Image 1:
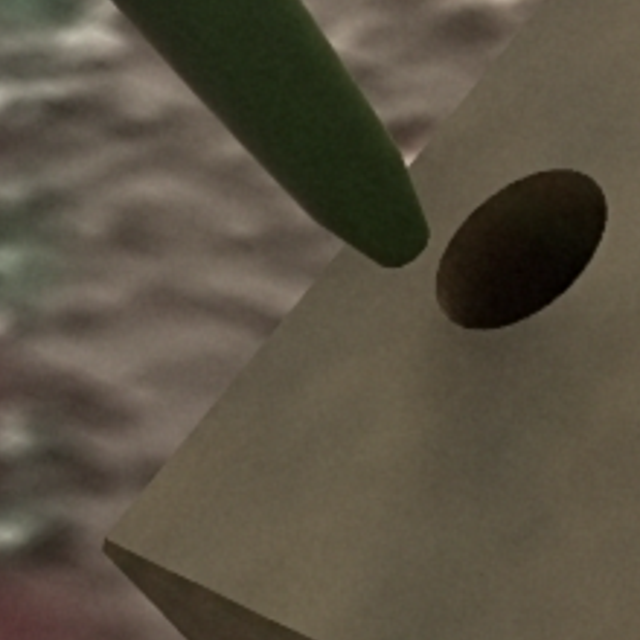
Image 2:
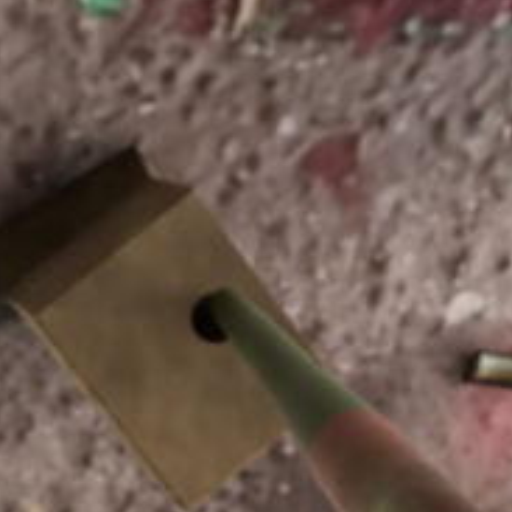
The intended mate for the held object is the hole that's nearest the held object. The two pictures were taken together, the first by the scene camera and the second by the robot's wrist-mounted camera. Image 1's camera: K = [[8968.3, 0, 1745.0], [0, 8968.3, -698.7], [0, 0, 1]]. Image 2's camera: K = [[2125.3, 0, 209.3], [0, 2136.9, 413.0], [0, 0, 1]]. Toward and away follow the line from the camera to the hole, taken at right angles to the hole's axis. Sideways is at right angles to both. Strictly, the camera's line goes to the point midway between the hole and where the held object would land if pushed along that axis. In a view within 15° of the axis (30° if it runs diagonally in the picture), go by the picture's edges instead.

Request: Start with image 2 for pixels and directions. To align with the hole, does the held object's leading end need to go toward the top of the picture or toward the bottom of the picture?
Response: Down
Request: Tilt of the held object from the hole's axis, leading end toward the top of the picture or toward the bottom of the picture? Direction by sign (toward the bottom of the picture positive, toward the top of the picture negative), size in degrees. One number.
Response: -5
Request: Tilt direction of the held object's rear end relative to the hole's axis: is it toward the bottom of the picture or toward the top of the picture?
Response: Down
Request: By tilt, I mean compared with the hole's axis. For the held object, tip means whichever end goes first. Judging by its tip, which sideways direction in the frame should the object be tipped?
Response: Left
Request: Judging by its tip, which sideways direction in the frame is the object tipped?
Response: Right
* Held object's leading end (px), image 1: (401, 242)
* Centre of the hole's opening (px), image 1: (521, 249)
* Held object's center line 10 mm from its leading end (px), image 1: (305, 119)
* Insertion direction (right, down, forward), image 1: [0.44, 0.66, 0.61]
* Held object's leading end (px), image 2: (221, 296)
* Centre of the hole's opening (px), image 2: (216, 317)
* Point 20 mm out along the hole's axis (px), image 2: (241, 330)
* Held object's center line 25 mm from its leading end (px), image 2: (243, 323)
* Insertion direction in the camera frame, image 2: [-0.23, -0.16, 0.96]
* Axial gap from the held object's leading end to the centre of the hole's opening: 3.8 mm
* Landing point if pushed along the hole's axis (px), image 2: (216, 294)
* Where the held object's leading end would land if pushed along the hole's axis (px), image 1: (443, 289)
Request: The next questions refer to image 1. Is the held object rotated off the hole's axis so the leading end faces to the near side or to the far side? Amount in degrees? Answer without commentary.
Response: 6° to the far side
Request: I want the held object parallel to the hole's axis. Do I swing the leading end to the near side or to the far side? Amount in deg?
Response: 6° to the near side
